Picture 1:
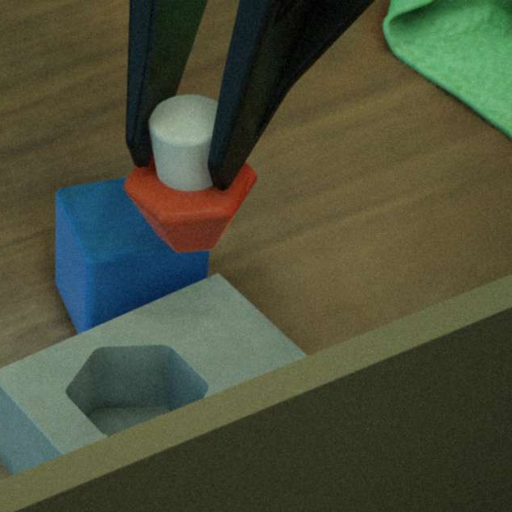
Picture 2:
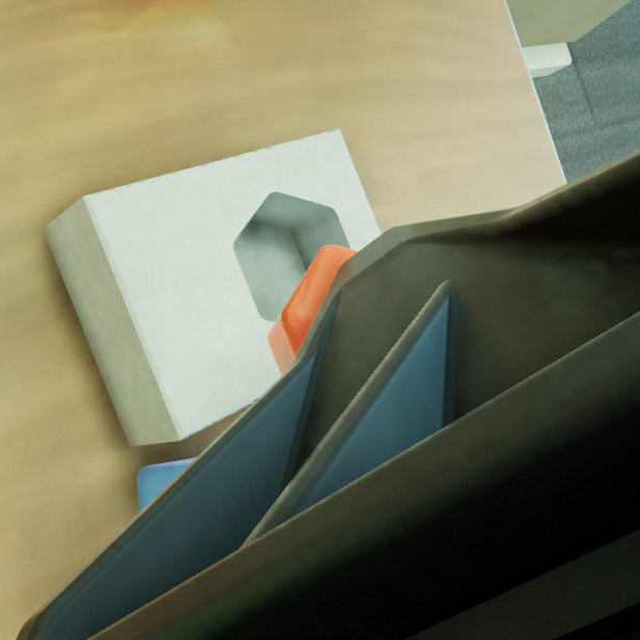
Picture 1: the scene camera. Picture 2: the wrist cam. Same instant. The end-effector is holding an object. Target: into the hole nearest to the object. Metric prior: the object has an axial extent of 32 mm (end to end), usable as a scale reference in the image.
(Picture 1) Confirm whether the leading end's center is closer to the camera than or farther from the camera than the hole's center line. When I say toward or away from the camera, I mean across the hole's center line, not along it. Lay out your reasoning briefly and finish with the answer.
Picture 1: leading end at [191, 232], hole at [137, 389]
Picture 2: leading end at [303, 344], hole at [299, 260]
Let g be the gap along the axis, d the offset away from picture 1's camera, and s the offset to the right in picture 1
s ≈ 10.2 mm
In picture 1 it looks 35.0 mm out along the axis: 0.72 g + 0.69 d - 0.01 s = 35.0
In picture 2 it looks -4.7 mm out along the axis: 0.57 g - 0.5 d - 0.65 s = -4.7
Solving: g = 25.1 mm, d = 24.7 mm
Answer: Farther

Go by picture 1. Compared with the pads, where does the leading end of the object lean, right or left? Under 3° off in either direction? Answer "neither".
neither

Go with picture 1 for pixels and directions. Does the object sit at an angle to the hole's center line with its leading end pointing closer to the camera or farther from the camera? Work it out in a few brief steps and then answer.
If it were straight, the object would be seen about 50° from end-on
It's seen about 49° from end-on
Its back end leans 50 - 49 = 1° closer to the camera, so its leading end points farther from the camera
Answer: Farther

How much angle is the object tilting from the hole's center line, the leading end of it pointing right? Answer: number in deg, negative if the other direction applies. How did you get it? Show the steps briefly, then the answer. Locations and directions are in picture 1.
Leading end at [191, 232]
30 mm back along its center line: [188, 125]
If it were straight, that would be at [198, 122]
The difference has a component of 9.4 px left
At about 4.74 px/mm, that's 9.4 / 4.74 = 2.0 mm
Its back end leans asin(2.0 / 30) = 4° that way, so its leading end points right
Answer: 4
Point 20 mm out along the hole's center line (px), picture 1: [140, 321]
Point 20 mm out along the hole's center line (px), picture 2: [355, 238]
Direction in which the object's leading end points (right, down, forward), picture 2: [-0.67, 0.24, 0.70]
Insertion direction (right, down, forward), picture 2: [-0.62, 0.24, 0.75]
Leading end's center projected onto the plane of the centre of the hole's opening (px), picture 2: [234, 362]
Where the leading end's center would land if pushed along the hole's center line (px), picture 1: [186, 316]
